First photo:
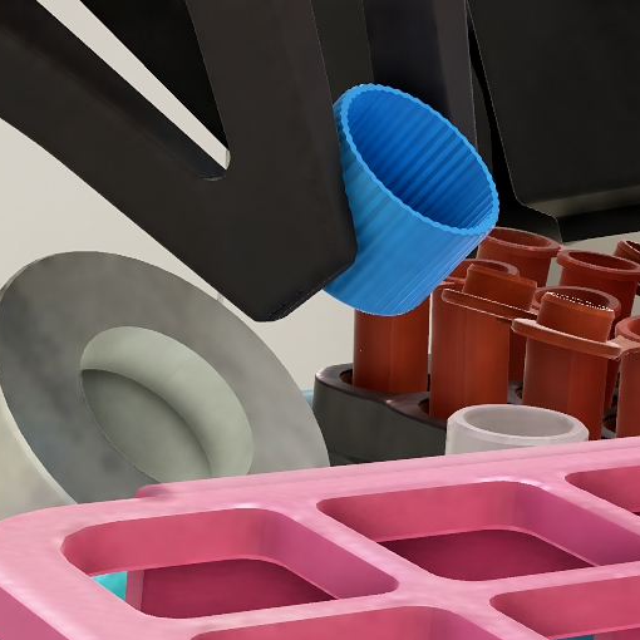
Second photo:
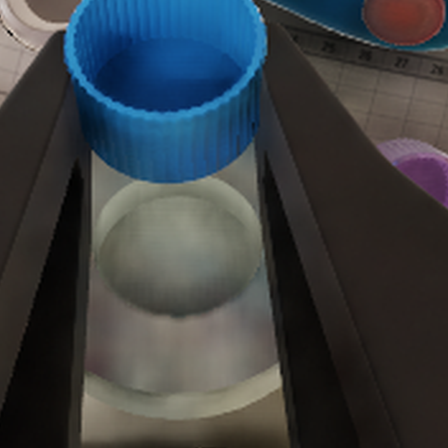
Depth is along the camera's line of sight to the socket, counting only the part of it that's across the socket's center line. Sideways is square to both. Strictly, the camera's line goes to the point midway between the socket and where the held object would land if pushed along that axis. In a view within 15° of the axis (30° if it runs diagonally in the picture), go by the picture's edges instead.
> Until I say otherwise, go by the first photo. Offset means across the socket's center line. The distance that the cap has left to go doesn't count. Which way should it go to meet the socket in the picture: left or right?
Left
